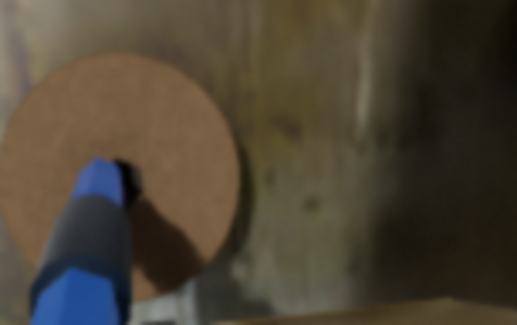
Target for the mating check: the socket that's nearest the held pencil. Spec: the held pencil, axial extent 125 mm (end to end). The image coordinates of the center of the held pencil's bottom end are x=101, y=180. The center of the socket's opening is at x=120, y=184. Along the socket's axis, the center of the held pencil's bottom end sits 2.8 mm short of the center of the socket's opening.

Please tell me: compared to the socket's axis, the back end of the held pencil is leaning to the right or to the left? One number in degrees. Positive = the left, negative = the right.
5
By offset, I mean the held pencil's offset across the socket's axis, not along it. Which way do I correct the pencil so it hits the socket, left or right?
right
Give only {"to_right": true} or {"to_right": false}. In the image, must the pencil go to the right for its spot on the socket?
{"to_right": true}
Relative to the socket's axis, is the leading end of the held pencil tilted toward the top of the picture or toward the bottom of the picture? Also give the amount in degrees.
7° up
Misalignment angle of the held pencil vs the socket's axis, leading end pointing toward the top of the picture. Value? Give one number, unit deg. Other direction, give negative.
7
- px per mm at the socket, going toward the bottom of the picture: 4.9
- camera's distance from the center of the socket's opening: 17.3 cm
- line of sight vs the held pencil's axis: 10°
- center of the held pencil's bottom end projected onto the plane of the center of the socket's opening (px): x=100, y=179
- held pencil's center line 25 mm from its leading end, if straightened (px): x=107, y=188
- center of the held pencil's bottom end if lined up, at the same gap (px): x=121, y=184
